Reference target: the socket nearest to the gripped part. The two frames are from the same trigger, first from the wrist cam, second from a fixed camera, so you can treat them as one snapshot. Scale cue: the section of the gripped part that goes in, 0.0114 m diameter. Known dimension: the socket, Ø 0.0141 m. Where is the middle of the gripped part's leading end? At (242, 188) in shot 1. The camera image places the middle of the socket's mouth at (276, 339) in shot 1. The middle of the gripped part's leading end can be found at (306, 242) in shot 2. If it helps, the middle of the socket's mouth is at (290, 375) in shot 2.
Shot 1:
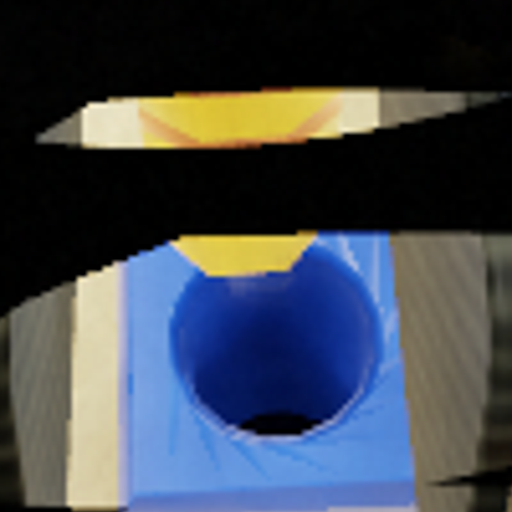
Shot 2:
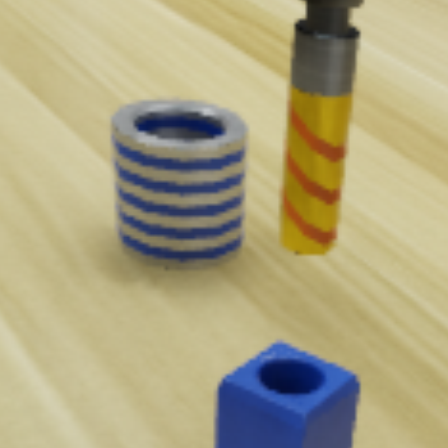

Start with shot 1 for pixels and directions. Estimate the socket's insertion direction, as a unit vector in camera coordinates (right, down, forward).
[-0.02, 0.51, 0.86]
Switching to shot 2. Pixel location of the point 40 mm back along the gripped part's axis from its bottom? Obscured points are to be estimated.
(326, 34)
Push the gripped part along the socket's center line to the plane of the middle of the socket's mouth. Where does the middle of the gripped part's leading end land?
(295, 372)
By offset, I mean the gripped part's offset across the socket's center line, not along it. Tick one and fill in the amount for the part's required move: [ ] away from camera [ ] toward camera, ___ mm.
Toward camera, 1.7 mm
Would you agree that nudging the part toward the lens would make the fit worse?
No
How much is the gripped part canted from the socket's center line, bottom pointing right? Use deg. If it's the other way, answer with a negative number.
-0.5
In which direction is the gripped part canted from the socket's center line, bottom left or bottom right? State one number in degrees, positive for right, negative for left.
-0.5
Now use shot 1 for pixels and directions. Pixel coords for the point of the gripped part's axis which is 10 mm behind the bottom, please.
(239, 125)
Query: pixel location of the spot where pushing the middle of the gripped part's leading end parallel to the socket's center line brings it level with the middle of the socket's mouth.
(250, 340)
